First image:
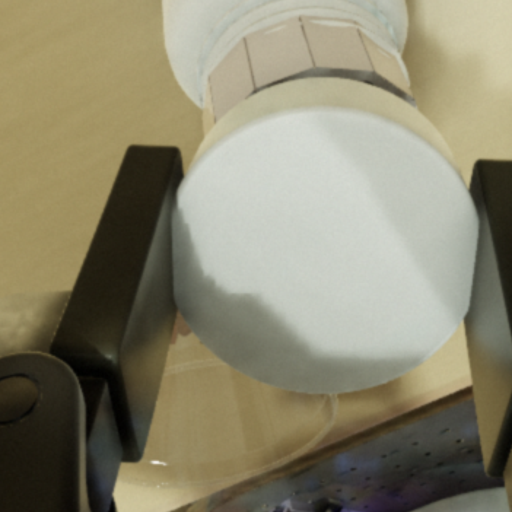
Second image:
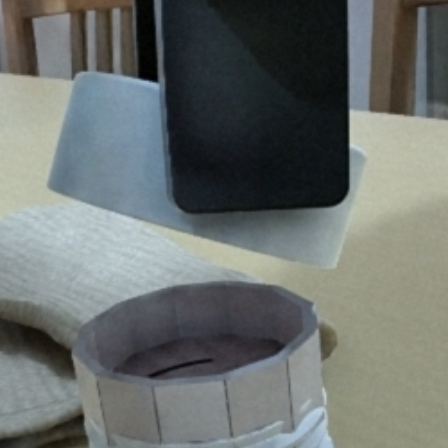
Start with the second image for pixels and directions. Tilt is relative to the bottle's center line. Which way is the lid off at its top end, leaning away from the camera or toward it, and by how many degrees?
Away from the camera, 15°
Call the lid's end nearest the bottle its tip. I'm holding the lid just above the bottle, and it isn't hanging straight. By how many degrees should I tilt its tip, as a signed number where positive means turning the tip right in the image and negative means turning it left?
23°
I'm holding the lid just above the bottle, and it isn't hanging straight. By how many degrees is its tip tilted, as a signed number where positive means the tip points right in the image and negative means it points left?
-23°
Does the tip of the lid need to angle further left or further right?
Further right
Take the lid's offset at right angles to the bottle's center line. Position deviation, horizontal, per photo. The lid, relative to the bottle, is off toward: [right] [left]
Right
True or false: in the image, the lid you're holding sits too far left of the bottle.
False
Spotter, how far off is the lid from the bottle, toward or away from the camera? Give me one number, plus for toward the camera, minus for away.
-2.3 mm
